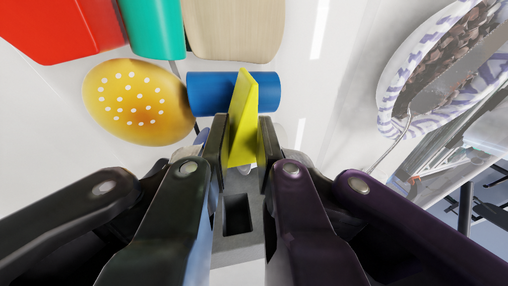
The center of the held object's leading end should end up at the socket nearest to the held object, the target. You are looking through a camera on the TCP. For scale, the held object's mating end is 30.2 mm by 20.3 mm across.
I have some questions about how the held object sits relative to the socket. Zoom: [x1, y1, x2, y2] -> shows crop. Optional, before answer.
[150, 10, 410, 270]
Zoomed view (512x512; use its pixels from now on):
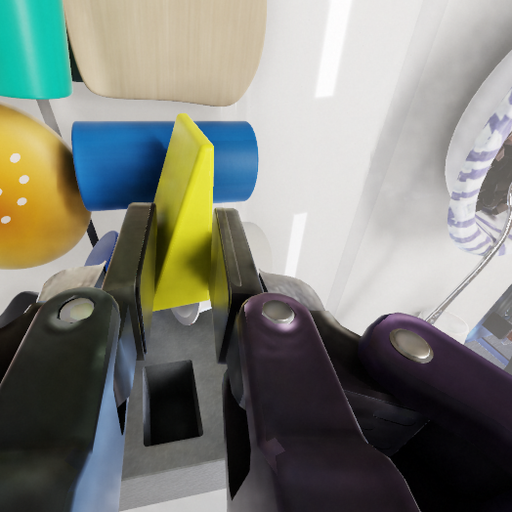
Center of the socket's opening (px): [170, 398]
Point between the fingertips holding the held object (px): [180, 235]
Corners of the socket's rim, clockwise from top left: [142, 366], [191, 359], [203, 435], [143, 447]
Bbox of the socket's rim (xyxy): [142, 359, 203, 447]
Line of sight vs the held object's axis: 48°
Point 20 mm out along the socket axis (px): [166, 370]
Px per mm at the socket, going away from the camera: 2.5
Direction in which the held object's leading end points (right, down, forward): [0.01, 0.77, 0.64]
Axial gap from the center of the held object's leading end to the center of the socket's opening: 48.2 mm
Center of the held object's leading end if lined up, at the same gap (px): [160, 318]
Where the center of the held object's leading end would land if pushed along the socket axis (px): [178, 355]
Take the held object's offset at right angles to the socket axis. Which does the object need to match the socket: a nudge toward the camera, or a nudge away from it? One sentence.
It needs a nudge toward the camera.
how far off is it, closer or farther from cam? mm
farther, 18.3 mm
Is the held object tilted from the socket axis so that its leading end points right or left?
Right
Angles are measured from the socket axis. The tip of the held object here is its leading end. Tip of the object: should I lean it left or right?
Left.
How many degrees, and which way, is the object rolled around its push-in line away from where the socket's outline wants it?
4° counterclockwise.
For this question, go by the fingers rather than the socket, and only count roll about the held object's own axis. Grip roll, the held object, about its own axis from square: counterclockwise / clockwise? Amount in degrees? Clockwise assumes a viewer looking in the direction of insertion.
Counterclockwise, 11°
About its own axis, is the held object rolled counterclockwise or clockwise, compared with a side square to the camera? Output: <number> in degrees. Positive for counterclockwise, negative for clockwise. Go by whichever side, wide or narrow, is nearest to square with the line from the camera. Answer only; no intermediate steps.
4
